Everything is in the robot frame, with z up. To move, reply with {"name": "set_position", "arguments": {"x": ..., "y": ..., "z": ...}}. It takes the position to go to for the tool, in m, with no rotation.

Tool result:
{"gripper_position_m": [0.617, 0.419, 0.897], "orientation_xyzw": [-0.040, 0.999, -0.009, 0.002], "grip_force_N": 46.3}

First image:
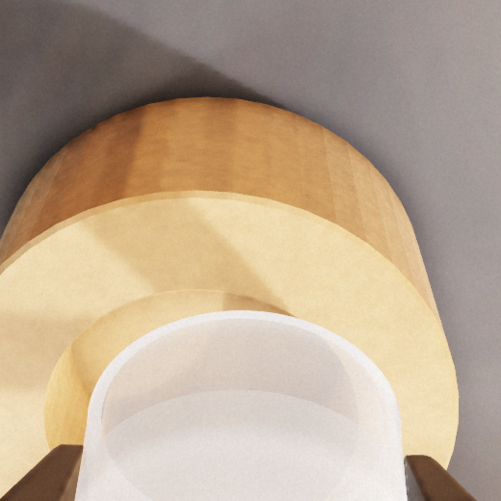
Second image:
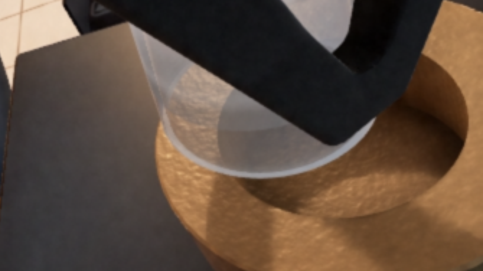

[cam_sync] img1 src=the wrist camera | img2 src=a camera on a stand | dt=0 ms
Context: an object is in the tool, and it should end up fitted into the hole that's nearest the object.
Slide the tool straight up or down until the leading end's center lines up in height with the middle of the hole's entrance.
{"name": "set_position", "arguments": {"x": 0.617, "y": 0.419, "z": 0.887}}
